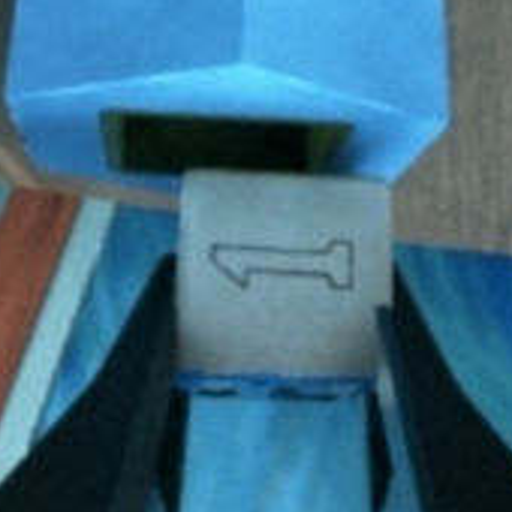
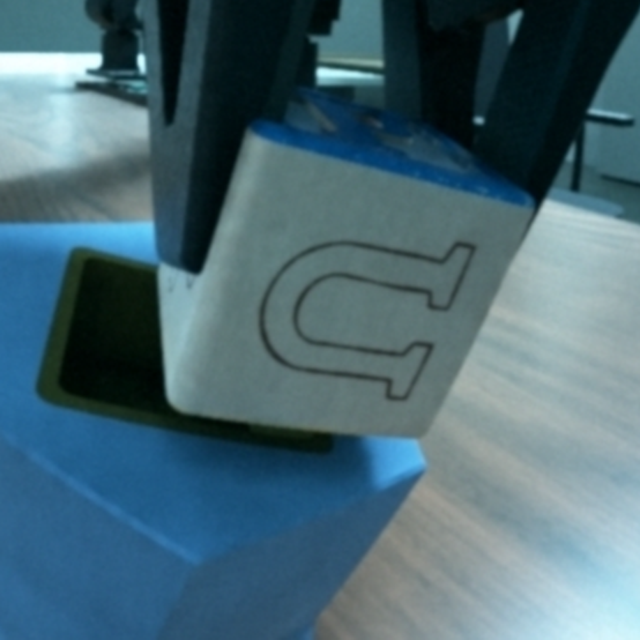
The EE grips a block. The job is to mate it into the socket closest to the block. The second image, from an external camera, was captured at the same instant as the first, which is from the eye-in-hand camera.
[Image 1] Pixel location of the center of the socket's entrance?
(220, 150)
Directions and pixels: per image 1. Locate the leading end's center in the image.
(278, 201)
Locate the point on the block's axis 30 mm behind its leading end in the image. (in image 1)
(274, 389)
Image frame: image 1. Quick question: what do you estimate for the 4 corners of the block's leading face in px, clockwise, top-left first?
(183, 165), (392, 175), (356, 230), (183, 222)
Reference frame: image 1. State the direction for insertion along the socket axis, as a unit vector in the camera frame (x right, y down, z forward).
[0.03, -0.93, 0.37]
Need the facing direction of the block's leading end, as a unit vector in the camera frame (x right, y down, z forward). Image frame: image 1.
[0.04, -0.90, 0.43]
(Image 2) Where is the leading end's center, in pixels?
(279, 355)
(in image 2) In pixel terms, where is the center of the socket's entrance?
(187, 340)
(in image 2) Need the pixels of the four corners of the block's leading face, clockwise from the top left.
(155, 273), (355, 312), (429, 445), (165, 414)
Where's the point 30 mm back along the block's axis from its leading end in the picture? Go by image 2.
(364, 128)
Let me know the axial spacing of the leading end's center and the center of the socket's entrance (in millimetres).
5.8 mm
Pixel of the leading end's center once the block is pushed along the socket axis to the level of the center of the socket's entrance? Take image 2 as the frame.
(264, 389)
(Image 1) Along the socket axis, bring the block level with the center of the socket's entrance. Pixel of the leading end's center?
(279, 166)
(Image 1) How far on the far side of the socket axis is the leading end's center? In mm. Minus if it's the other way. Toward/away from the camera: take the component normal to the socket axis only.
8.1
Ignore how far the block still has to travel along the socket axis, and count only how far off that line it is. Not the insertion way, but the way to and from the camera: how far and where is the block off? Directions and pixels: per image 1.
8.1 mm too far from the camera
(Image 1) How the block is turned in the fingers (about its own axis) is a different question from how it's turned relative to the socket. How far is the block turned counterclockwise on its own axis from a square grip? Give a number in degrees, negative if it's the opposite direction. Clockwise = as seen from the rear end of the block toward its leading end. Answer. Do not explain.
-5.0
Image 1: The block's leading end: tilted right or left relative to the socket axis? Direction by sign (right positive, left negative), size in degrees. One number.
0.2
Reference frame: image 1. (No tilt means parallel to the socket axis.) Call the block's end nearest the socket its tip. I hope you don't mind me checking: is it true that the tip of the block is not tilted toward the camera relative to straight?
Yes
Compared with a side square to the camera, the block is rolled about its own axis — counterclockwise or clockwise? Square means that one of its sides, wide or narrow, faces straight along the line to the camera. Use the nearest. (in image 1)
clockwise
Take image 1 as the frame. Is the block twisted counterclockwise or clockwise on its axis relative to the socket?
counterclockwise
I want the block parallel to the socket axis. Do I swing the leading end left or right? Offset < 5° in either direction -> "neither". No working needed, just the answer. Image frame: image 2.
neither
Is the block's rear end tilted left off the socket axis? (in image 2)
yes
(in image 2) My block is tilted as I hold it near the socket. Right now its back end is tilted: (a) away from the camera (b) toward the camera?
a
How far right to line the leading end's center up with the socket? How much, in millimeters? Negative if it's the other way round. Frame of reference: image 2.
-11.7
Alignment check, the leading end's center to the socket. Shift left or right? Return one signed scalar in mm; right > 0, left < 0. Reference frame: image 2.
-11.7
